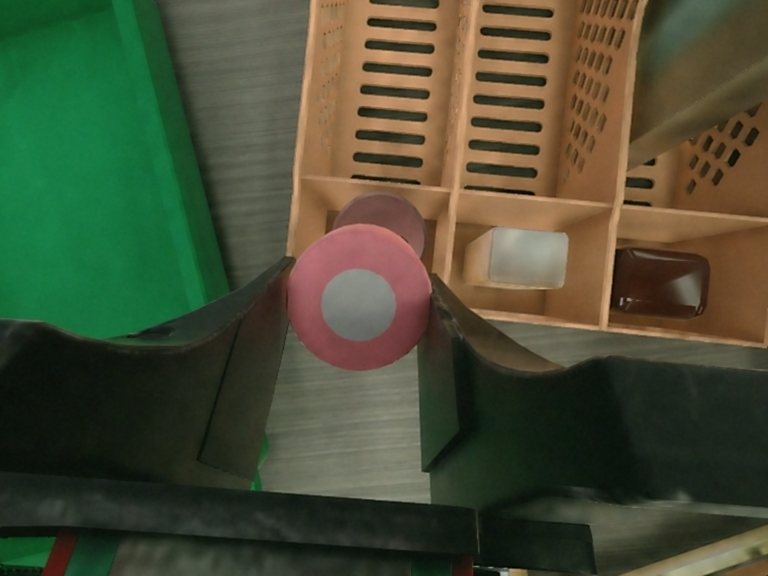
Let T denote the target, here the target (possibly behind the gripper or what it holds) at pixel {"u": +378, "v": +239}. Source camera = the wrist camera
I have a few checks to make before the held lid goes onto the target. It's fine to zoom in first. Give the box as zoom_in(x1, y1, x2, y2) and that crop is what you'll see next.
zoom_in(240, 140, 540, 440)
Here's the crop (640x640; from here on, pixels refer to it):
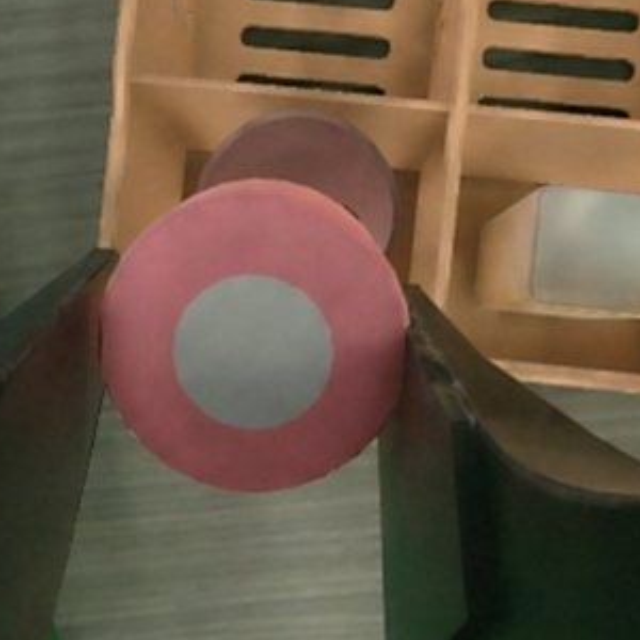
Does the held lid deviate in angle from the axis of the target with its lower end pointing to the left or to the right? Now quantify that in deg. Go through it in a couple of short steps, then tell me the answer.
Lower end at (261, 314)
20 mm back along its center line: (255, 344)
If it were straight, that would be at (249, 313)
The difference has a component of 5.6 px to the right
At about 7.01 px/mm, that's 5.6 / 7.01 = 0.8 mm
Its top leans asin(0.8 / 20) = 2° that way, so its lower end points to the left
Answer: 2 degrees left
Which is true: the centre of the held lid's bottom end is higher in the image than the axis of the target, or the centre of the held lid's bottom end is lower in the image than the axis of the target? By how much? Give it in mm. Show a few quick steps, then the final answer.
Lower end at (261, 314), target at (296, 212)
Gap along the axis ≈ 31.1 mm
Pushed straight on, it lands at (274, 316)
Its miss has a component of 103.9 px toward the bottom of the picture
Scale that way ≈ 5.0 px/mm
Offset = 103.9 / 5.0 = 20.8 mm
Answer: 20.8 mm lower
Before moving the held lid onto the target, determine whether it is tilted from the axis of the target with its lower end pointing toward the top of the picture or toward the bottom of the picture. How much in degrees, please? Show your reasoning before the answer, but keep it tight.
Lower end at (261, 314)
20 mm back along its center line: (255, 344)
If it were straight, that would be at (249, 313)
The difference has a component of 30.6 px toward the bottom of the picture
At about 7.03 px/mm, that's 30.6 / 7.03 = 4.4 mm
Its top leans asin(4.4 / 20) = 13° that way, so its lower end points toward the top of the picture
Answer: 13 degrees up
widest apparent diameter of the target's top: 208 px
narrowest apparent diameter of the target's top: 205 px
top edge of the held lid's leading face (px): (259, 178)
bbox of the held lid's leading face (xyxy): [126, 178, 396, 442]
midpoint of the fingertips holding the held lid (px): (264, 256)
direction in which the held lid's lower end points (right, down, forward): [-0.01, -0.21, 0.98]
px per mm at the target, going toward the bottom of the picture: 5.0
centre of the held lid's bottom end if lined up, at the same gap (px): (287, 188)
